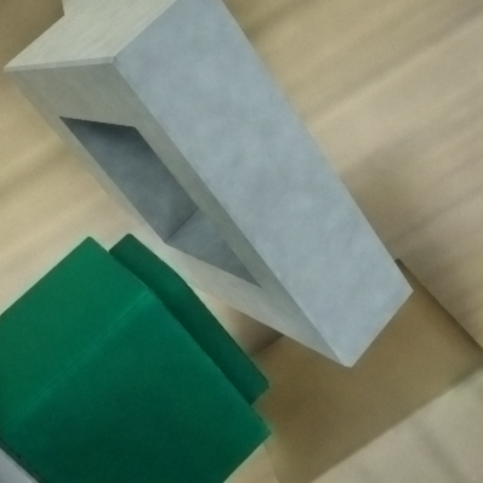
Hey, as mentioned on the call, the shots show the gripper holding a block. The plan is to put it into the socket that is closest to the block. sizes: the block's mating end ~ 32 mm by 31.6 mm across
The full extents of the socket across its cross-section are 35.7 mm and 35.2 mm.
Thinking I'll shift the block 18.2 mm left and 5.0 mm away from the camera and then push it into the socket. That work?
Not yet. Swing the block's back end 4 degrees right and 6 degrees toward the camera, pivoting on its leading end. Roll it 2 degrees clockwise, as seen from its back end. Then make that move, and slide it straight in.
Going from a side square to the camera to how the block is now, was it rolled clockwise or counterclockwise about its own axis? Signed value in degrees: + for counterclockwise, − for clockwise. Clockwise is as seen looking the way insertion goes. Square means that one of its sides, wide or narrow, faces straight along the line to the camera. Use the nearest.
-30
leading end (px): [196, 304]
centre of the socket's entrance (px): [153, 196]
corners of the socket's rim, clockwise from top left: [58, 116], [134, 125], [262, 288], [166, 244]
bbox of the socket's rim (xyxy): [58, 116, 262, 288]
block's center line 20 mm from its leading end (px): [104, 390]
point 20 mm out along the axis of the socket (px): [71, 277]
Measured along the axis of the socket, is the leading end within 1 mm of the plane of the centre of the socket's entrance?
no
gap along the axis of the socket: 9.3 mm
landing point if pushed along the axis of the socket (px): [233, 264]
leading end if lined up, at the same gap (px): [116, 232]
